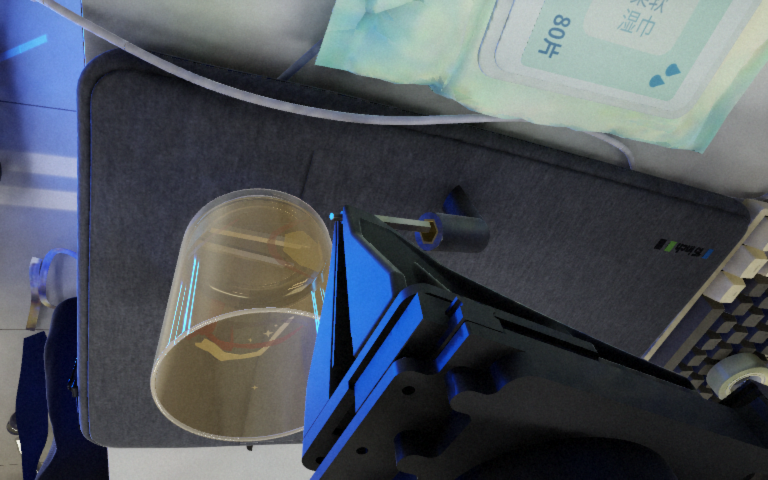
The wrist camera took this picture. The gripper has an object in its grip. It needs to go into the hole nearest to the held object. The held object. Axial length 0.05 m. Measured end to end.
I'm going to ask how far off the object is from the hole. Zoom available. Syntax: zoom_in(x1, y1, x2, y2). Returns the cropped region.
zoom_in(360, 190, 460, 290)
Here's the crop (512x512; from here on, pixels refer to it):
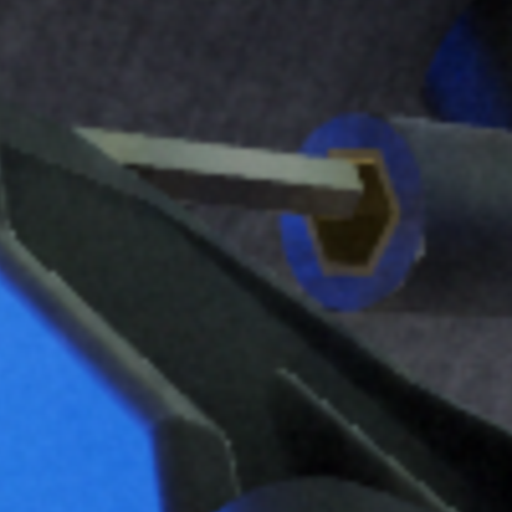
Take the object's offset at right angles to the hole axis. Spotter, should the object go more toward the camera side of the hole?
No
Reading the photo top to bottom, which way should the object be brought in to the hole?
Toward the bottom
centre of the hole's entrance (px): (350, 212)
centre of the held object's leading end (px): (341, 190)
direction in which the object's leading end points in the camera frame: [0.76, 0.06, 0.65]
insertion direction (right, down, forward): [0.75, 0.05, 0.66]
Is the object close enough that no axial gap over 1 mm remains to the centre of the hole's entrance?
no
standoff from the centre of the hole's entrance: 3.0 mm
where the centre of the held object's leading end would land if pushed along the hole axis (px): (365, 192)
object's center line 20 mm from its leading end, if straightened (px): (165, 173)
